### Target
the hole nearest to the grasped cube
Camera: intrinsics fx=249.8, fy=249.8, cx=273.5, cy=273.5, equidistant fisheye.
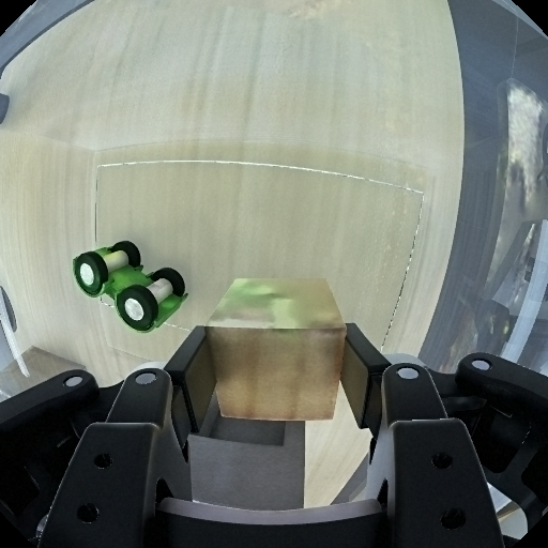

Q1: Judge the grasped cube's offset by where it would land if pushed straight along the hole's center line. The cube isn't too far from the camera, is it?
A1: No, it isn't.
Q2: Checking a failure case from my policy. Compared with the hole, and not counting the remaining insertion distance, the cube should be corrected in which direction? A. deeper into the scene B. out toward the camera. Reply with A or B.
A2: A
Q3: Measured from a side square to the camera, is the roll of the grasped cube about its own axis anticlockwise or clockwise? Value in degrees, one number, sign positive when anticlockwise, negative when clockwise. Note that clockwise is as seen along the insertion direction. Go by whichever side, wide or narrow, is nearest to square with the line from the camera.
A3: -3
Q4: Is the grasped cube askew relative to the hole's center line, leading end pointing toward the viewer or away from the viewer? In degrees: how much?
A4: 1 degree away
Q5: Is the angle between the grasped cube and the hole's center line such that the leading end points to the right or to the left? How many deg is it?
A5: 0 degrees
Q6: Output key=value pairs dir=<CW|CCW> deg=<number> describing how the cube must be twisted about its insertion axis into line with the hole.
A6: dir=CW deg=2
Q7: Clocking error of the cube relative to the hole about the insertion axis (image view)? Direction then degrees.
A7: CCW 2 deg
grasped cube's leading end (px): (279, 382)
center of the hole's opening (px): (243, 406)
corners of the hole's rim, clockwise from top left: (216, 374), (289, 379), (283, 446), (188, 433)
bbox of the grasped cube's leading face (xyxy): [221, 351, 333, 420]
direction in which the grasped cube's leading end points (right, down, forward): [0.02, 0.96, 0.29]
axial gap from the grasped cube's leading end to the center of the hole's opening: 24 mm
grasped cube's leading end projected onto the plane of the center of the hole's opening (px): (279, 412)
